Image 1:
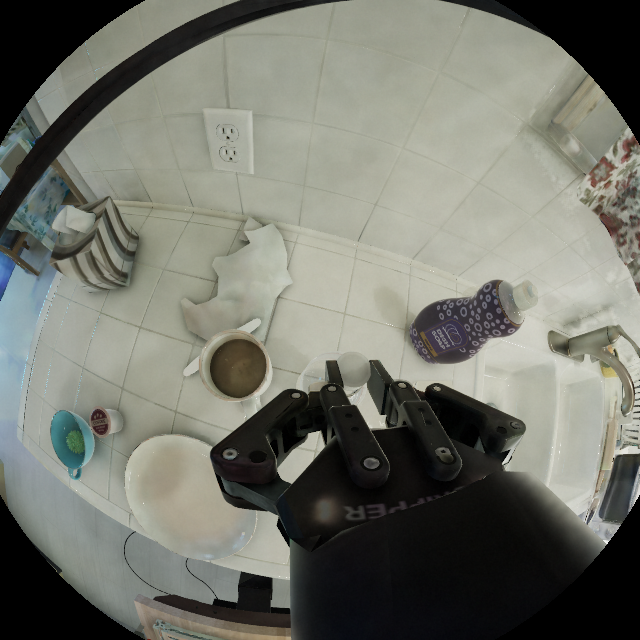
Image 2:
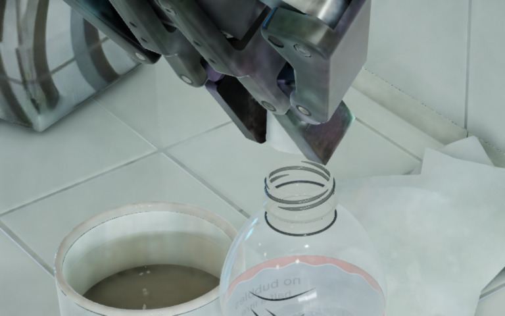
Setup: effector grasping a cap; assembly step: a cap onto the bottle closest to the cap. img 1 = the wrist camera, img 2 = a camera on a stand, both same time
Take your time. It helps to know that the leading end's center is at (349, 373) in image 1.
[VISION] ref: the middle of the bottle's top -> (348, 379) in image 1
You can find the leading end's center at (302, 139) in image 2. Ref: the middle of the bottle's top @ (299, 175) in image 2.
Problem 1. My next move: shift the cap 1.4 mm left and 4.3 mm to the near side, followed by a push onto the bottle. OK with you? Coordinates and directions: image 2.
No. Swing the cap's rear end 2° left and 8° to the near side, pivoting on its leading end. Then make that move, and push it straight on.
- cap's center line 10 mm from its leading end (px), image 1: (352, 369)
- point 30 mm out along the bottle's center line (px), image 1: (359, 376)
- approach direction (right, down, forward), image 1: [-0.14, 0.29, 0.95]
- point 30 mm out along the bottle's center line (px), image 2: (297, 103)
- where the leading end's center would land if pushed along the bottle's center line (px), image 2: (303, 169)
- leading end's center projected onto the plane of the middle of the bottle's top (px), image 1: (345, 374)
